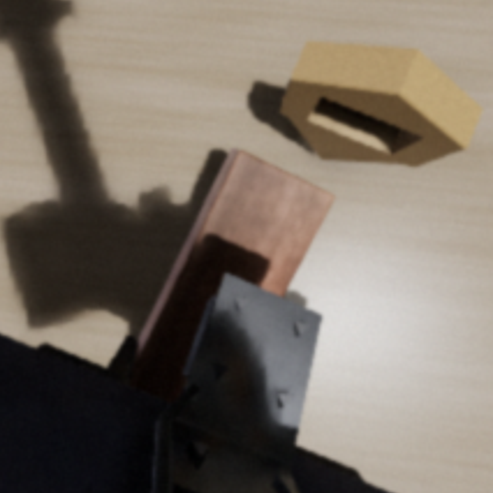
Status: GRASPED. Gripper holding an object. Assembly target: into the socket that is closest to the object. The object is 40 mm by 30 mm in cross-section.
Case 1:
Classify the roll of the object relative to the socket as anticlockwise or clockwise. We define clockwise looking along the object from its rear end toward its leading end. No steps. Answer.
Clockwise

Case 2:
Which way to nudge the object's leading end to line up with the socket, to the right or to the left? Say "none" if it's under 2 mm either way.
Right

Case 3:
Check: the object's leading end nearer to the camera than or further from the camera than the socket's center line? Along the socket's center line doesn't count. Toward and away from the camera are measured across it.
Nearer

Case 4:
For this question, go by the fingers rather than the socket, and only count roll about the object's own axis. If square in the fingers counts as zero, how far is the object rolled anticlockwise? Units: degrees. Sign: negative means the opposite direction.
-2

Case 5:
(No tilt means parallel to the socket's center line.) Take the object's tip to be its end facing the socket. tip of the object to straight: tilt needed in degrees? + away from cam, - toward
+10°

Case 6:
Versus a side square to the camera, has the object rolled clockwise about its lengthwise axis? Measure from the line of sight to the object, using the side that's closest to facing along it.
Yes

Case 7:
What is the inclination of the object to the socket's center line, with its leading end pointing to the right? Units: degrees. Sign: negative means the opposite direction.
4

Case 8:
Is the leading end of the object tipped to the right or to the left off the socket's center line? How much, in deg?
Right, 4°
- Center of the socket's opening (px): [359, 128]
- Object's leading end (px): [280, 169]
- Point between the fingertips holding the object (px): [175, 374]
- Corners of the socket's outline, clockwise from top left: [321, 96], [424, 137], [391, 154], [306, 120]
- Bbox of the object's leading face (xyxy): [231, 146, 337, 196]
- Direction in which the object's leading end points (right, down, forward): [0.43, -0.89, -0.12]
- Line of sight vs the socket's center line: 69°
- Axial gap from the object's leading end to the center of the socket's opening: 30.1 mm
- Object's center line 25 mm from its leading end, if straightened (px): [255, 226]
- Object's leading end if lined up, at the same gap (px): [331, 194]
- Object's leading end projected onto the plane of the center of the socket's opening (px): [309, 101]
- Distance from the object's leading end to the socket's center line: 24.1 mm
